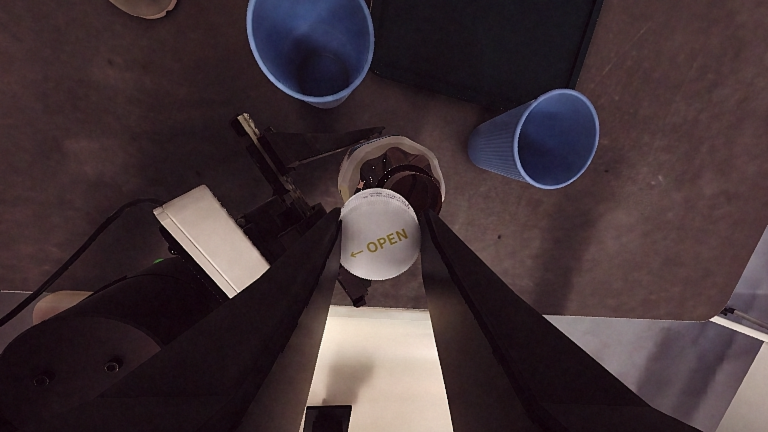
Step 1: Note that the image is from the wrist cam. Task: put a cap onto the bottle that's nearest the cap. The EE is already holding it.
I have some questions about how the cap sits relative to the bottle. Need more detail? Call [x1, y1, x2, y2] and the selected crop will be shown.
[250, 80, 470, 300]
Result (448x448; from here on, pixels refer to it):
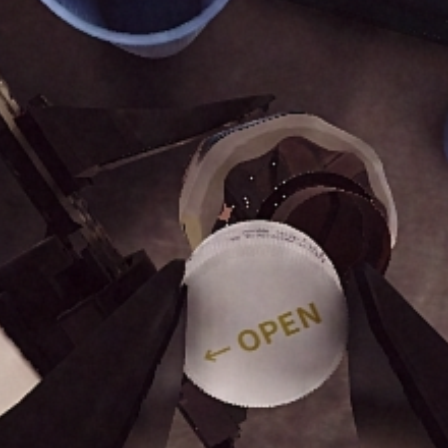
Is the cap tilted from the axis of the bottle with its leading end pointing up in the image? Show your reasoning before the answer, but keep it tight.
Leading end at [258, 296]
10 mm back along its center line: [259, 319]
If it were straight, that would be at [267, 312]
The difference has a component of 7.1 px down in the image
At about 5.58 px/mm, that's 7.1 / 5.58 = 1.3 mm
Its back end leans asin(1.3 / 10) = 7° that way, so its leading end points up in the image
Answer: yes
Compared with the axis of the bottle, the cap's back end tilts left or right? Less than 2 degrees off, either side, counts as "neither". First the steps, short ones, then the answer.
Leading end at [258, 296]
10 mm back along its center line: [259, 319]
If it were straight, that would be at [267, 312]
The difference has a component of 7.6 px left
At about 5.8 px/mm, that's 7.6 / 5.8 = 1.3 mm
Its back end leans asin(1.3 / 10) = 7° that way, so its leading end points right
Answer: left
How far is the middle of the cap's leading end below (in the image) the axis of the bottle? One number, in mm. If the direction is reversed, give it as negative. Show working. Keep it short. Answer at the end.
Leading end at [258, 296], bottle at [334, 251]
Gap along the axis ≈ 6.0 mm
Pushed straight on, it lands at [254, 288]
Its miss has a component of 34.1 px down in the image
Scale that way ≈ 4.82 px/mm
Offset = 34.1 / 4.82 = 7.1 mm
Answer: 7.1
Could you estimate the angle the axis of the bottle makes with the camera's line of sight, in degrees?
20 degrees
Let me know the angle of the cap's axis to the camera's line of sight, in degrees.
23 degrees
